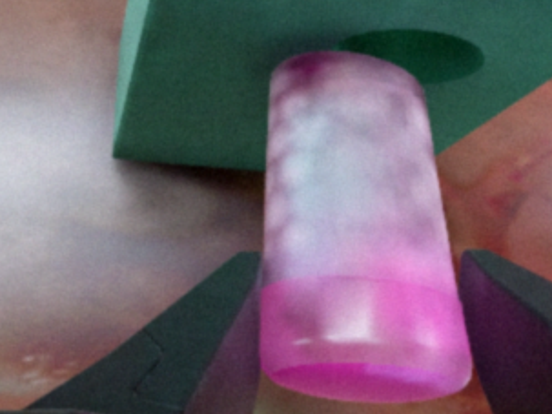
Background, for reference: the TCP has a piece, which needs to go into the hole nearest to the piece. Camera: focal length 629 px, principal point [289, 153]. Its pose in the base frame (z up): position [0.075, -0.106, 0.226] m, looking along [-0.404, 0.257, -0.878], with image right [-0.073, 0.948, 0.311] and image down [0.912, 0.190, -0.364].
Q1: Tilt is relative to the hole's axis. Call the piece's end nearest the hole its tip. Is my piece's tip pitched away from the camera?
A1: Yes.
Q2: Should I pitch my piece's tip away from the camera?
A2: No.
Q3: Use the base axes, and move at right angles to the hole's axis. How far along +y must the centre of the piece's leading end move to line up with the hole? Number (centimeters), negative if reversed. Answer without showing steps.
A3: 1.20
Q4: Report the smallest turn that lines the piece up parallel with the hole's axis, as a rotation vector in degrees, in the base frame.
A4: [-1, 11, 6]
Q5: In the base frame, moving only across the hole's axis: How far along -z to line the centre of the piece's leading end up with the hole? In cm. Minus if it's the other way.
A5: -0.58
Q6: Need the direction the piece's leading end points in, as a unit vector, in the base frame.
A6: [-0.98, -0.01, -0.20]
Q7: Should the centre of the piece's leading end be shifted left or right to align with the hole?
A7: Right
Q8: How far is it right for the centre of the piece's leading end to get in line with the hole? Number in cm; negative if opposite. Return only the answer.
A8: 1.34
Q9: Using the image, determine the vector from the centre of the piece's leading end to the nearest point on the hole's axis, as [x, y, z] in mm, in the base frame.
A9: [-1.4, 12.0, 5.8]
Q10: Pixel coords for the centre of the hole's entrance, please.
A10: [410, 57]
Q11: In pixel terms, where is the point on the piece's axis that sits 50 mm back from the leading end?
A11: [365, 302]
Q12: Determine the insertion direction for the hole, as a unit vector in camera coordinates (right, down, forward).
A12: [-0.04, -0.93, 0.37]
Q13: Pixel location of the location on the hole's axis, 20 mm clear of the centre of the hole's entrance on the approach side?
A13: [421, 140]
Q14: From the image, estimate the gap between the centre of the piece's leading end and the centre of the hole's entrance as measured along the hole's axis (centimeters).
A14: 0.50 cm
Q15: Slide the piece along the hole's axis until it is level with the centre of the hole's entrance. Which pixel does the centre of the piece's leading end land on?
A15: [349, 63]
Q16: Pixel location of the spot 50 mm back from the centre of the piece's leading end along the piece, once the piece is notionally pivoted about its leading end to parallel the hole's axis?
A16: [371, 317]
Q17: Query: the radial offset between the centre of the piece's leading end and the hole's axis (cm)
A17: 1.35 cm
